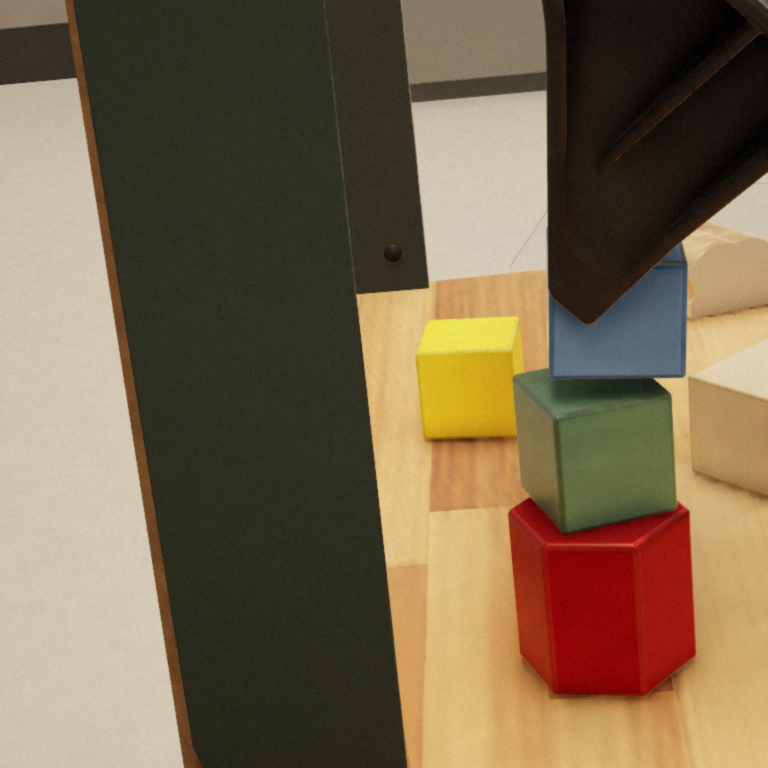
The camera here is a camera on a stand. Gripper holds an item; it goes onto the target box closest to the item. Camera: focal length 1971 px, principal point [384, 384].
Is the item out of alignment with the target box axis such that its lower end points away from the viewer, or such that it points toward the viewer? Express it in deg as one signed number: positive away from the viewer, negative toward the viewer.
0

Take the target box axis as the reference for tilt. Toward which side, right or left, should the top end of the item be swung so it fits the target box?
left

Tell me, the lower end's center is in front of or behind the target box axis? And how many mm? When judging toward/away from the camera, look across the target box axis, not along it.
2.0 mm behind

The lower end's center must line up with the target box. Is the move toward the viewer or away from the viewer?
Toward

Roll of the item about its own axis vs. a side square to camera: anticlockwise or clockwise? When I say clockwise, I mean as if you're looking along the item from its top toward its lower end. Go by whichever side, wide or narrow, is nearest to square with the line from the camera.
Anticlockwise

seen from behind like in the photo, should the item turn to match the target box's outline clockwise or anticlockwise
anticlockwise

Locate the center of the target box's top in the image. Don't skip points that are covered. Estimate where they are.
[590, 382]

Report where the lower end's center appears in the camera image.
[614, 356]

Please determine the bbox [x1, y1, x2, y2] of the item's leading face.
[546, 332, 686, 381]

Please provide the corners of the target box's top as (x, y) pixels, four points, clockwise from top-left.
[509, 373], [623, 350], [673, 392], [553, 417]

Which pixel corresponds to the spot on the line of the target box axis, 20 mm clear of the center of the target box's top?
[584, 301]

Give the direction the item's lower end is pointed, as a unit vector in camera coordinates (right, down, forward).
[0.04, 0.92, 0.39]

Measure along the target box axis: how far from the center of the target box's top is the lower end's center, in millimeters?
5.4 mm

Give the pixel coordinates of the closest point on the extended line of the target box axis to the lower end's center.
[588, 361]

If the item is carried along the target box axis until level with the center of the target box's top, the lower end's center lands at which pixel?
[615, 377]
